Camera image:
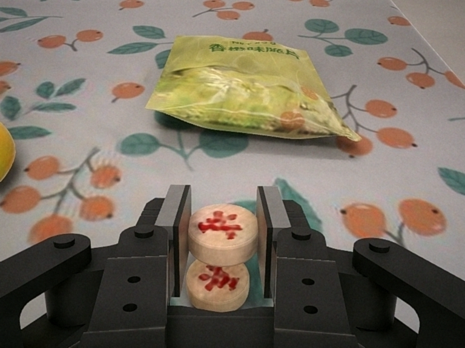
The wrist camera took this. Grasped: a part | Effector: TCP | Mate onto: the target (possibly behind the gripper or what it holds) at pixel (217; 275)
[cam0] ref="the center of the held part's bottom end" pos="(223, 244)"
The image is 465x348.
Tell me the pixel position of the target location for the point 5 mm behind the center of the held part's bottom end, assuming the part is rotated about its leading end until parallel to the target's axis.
(223, 234)
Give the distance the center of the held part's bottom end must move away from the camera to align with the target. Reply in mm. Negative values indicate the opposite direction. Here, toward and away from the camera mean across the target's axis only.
5.6
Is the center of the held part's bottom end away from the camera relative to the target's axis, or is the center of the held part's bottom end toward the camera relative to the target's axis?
toward
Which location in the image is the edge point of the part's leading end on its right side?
(258, 244)
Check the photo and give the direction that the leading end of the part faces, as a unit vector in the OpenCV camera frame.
[-0.02, 0.86, 0.51]
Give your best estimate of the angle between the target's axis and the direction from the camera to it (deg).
38°
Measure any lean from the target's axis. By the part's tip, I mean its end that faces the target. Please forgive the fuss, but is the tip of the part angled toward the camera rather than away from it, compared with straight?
Yes
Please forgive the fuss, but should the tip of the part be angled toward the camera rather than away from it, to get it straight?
No
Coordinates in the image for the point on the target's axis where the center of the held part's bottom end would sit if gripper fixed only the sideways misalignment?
(217, 232)
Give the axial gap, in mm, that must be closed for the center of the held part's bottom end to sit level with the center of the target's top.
23.8 mm
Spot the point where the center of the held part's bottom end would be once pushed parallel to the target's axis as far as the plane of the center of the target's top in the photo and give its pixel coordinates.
(223, 286)
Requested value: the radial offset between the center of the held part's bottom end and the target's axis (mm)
5.9 mm
